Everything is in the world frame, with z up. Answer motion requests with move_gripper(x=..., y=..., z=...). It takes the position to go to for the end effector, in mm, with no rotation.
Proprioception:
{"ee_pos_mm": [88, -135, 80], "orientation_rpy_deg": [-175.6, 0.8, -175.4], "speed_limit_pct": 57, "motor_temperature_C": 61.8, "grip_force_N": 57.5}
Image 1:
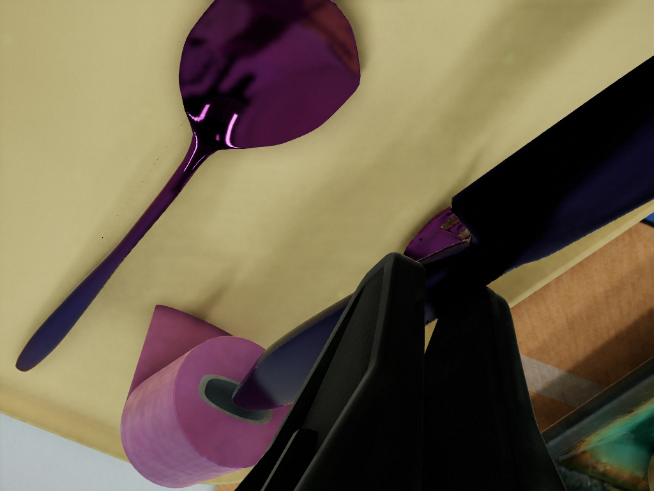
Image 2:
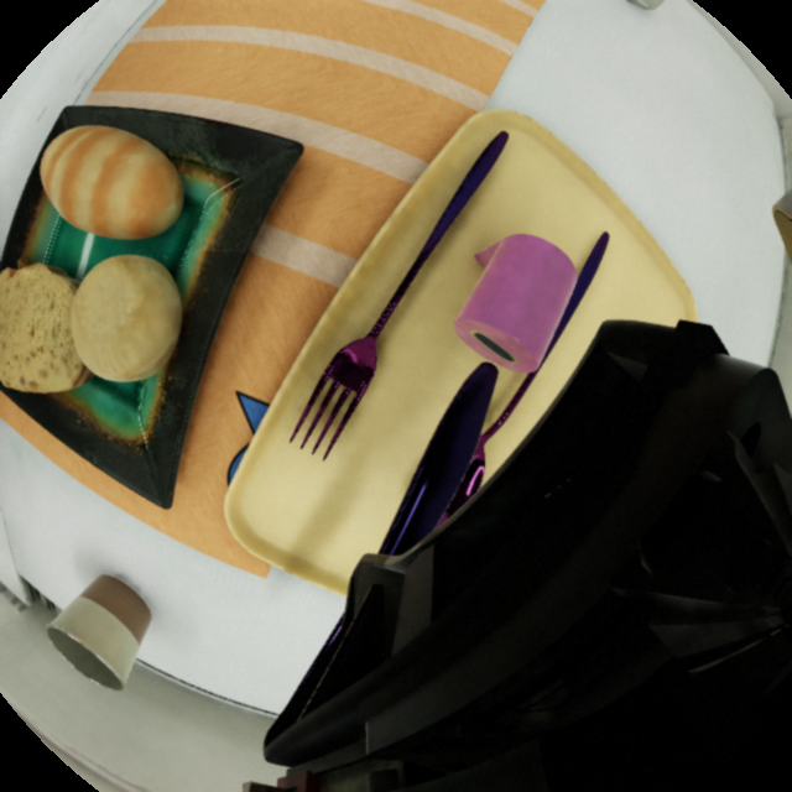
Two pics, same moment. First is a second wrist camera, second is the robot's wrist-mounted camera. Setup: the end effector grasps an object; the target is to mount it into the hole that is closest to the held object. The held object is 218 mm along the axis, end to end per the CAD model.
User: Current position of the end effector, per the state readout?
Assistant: [88, -135, 80]
